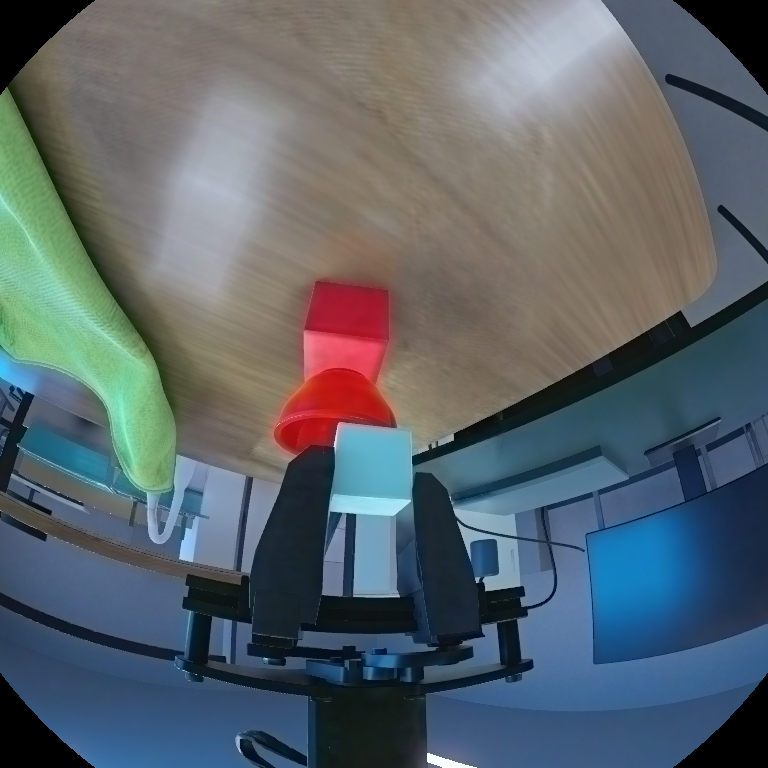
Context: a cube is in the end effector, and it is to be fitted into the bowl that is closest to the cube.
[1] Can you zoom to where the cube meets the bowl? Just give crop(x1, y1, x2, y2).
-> crop(150, 270, 500, 620)
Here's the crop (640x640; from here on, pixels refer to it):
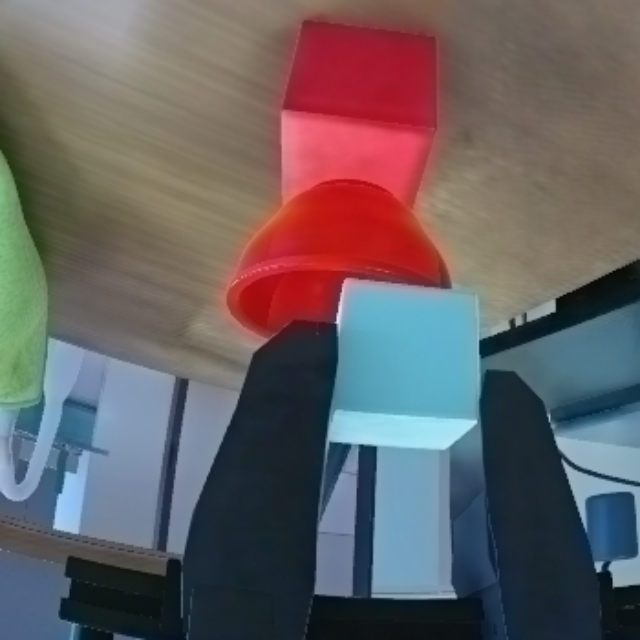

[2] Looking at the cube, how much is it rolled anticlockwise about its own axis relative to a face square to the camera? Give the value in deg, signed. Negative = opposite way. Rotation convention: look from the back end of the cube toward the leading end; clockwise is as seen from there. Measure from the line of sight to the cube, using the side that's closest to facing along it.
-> -9

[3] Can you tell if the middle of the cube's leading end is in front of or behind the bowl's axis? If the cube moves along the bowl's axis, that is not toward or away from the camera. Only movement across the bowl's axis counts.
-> In front

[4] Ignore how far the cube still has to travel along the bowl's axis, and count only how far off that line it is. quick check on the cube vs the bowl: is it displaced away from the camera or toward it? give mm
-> toward the camera, 10.8 mm

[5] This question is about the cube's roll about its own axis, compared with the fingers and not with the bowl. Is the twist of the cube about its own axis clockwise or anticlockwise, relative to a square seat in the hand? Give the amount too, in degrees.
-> Clockwise, 2 deg
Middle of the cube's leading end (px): (401, 311)
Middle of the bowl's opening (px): (341, 318)
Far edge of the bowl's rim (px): (342, 353)
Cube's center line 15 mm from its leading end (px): (398, 388)
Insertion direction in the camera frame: [0.01, -0.83, 0.55]
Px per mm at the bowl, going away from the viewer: 1.9
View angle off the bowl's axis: 67 deg
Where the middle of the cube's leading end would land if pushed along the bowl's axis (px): (401, 300)
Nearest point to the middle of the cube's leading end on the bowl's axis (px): (340, 329)
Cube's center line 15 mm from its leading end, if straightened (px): (398, 389)
